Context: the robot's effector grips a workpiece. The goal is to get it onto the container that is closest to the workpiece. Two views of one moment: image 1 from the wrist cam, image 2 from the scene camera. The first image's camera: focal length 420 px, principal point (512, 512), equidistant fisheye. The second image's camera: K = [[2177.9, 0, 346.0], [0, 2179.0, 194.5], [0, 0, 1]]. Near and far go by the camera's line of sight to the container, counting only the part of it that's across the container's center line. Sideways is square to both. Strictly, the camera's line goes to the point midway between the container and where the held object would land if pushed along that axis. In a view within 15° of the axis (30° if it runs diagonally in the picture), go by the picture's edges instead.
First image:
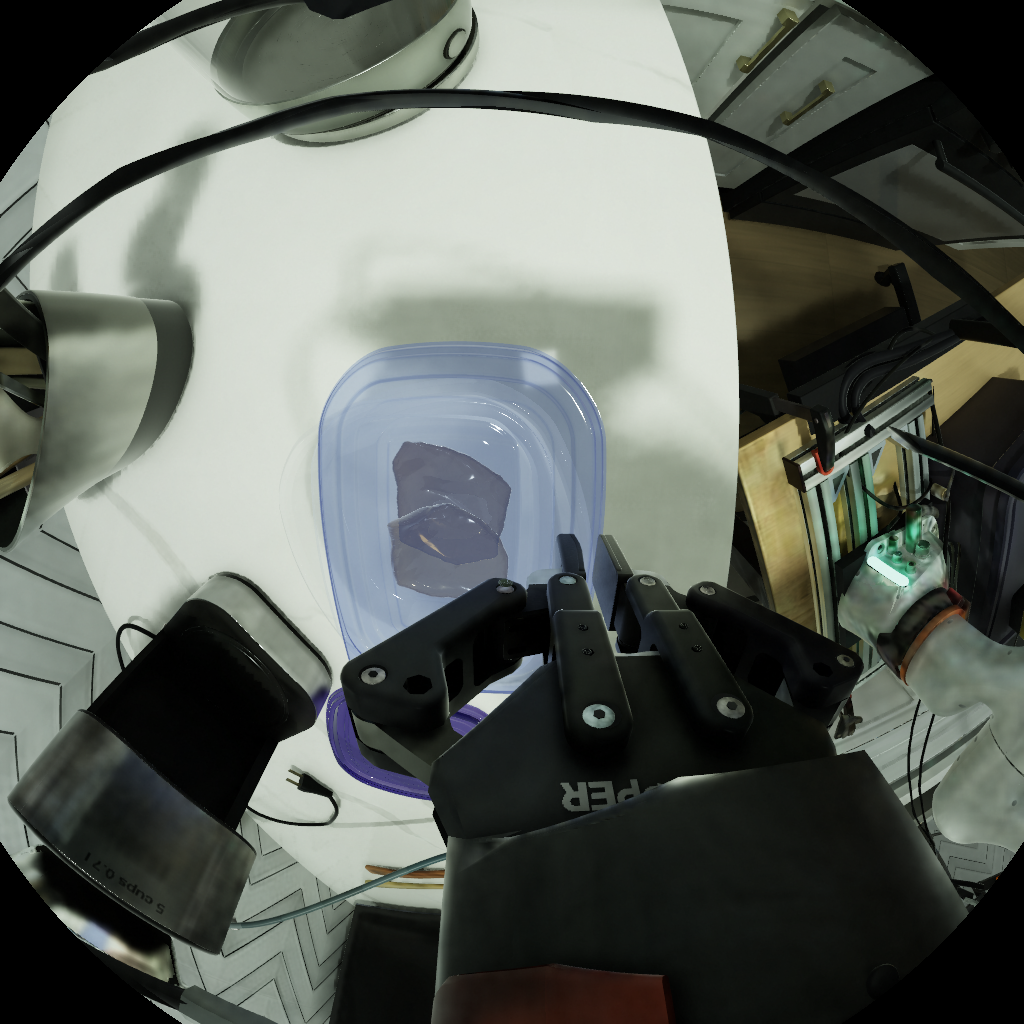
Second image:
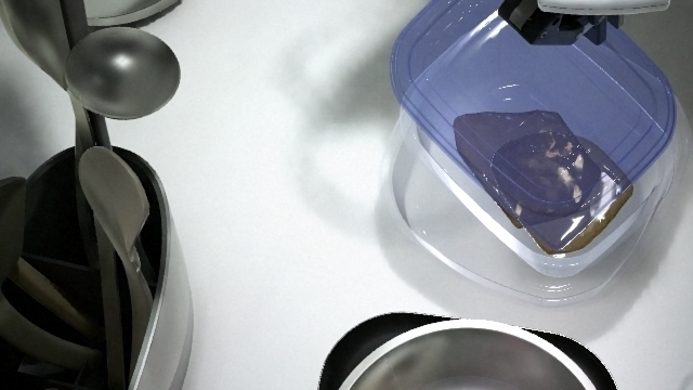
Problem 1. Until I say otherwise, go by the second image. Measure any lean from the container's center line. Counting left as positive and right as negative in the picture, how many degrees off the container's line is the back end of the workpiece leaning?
4°
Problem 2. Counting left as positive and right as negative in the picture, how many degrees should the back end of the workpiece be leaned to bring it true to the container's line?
-4°
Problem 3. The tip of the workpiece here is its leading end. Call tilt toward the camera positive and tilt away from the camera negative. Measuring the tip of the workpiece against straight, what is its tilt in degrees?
-2°
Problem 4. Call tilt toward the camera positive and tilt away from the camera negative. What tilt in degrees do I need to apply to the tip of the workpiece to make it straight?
+2°
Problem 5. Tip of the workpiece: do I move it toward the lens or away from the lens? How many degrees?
Toward the lens, 2°
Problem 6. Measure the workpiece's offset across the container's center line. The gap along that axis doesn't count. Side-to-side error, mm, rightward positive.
-3.1 mm
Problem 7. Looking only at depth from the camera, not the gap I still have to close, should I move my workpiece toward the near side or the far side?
Toward the near side.
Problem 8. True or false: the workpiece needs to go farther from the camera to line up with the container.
False
